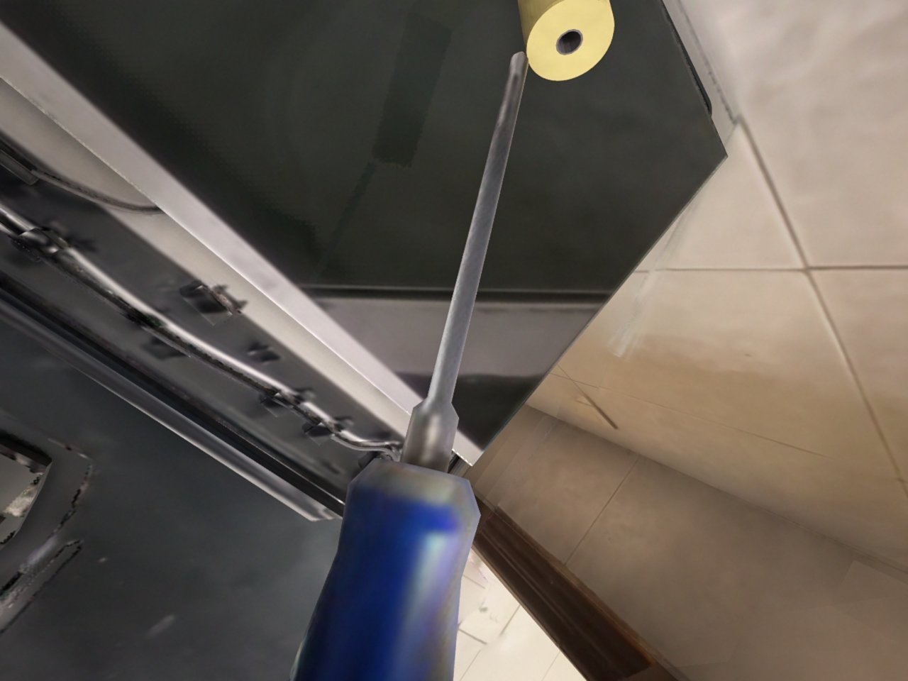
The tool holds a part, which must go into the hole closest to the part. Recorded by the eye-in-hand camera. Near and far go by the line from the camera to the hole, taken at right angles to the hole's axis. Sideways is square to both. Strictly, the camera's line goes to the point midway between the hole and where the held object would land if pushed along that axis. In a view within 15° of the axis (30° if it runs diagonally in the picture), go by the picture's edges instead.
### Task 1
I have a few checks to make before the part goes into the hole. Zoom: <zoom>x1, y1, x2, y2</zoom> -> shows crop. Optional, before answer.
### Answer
<zoom>450, 0, 620, 170</zoom>
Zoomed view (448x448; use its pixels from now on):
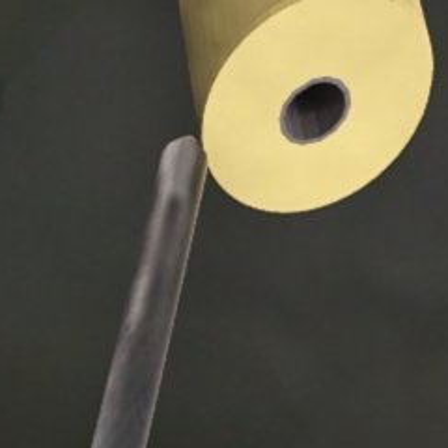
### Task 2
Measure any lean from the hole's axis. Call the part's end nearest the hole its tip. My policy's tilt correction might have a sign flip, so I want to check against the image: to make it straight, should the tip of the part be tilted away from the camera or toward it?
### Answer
The tip should be tilted toward the camera.
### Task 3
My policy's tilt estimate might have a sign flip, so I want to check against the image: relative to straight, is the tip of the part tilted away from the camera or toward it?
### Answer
The tip is tilted away from the camera.
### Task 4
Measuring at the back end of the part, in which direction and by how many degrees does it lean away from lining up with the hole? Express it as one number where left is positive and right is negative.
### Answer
+14°
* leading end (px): x=190, y=135
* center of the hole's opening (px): x=314, y=111
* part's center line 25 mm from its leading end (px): x=137, y=376
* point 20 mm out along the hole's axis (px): x=354, y=306
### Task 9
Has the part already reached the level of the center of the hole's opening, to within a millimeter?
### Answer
yes
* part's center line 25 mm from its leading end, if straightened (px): x=227, y=385
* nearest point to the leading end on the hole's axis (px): x=316, y=119
